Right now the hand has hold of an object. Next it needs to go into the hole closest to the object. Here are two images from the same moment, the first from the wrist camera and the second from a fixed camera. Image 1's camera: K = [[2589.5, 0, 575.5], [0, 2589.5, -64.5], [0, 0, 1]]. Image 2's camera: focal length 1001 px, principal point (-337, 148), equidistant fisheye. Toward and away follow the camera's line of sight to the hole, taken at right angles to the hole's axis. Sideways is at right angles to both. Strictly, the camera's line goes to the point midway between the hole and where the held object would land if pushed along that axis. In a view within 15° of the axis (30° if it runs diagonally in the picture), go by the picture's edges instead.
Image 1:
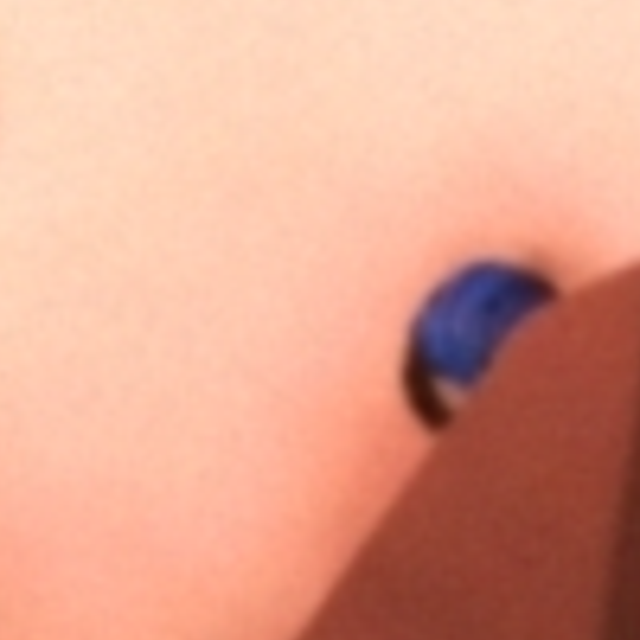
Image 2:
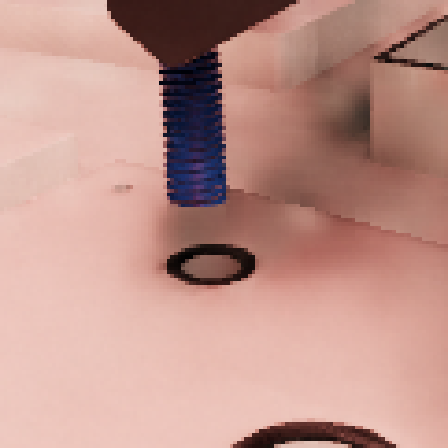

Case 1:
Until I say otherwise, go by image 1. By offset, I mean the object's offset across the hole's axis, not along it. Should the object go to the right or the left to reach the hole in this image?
The right
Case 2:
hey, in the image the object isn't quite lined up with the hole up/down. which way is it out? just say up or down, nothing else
up
